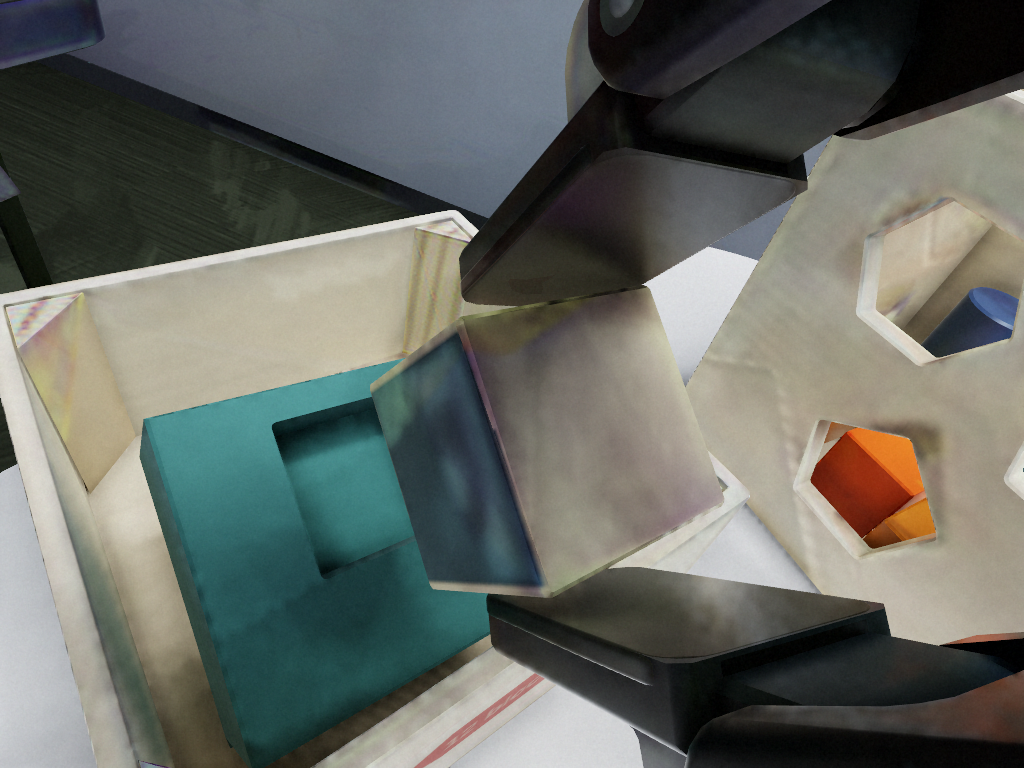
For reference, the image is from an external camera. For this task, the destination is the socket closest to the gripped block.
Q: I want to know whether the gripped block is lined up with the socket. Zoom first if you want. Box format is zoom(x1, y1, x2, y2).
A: zoom(210, 180, 770, 740)
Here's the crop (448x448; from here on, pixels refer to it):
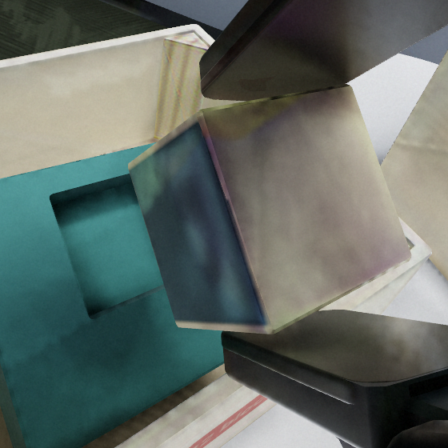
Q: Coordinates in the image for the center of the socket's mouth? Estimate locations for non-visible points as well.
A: (129, 235)
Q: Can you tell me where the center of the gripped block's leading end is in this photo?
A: (221, 221)
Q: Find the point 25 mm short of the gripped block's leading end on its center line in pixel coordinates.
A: (305, 195)
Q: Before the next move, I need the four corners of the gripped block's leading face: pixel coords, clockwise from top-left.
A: (125, 163), (257, 133), (303, 270), (176, 329)
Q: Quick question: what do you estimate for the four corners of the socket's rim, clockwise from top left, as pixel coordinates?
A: (48, 194), (162, 164), (201, 272), (90, 320)
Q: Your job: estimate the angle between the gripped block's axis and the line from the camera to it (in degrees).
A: 30.3°
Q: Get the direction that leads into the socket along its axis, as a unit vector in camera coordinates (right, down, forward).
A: [-0.52, 0.29, 0.80]
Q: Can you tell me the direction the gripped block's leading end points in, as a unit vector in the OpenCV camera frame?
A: [-0.52, 0.25, 0.82]
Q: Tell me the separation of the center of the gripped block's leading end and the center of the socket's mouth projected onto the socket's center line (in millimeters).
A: 45.5 mm
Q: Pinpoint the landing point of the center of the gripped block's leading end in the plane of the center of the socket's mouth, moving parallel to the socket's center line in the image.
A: (136, 255)
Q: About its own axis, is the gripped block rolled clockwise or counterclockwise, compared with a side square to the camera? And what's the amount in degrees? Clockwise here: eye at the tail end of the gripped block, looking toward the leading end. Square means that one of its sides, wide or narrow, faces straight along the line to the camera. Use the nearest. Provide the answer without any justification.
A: Counterclockwise, 1.4°
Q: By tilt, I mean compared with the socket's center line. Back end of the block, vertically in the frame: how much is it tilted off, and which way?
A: 2.6°, down
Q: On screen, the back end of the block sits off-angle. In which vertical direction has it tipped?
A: Down
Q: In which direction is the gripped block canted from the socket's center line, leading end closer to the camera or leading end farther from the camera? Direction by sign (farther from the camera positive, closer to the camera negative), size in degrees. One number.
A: 1.3
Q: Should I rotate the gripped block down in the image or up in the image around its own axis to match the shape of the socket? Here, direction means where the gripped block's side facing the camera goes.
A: Down
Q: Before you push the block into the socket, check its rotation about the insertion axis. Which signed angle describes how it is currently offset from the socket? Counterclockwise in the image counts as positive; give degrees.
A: -1.5°
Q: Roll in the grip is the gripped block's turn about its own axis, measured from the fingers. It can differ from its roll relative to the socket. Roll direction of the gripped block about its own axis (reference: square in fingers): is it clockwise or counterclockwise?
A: Counterclockwise
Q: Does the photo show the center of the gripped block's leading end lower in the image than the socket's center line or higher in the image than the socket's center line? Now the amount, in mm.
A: Lower, 5.5 mm
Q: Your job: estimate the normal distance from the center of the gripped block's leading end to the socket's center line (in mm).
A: 5.5 mm
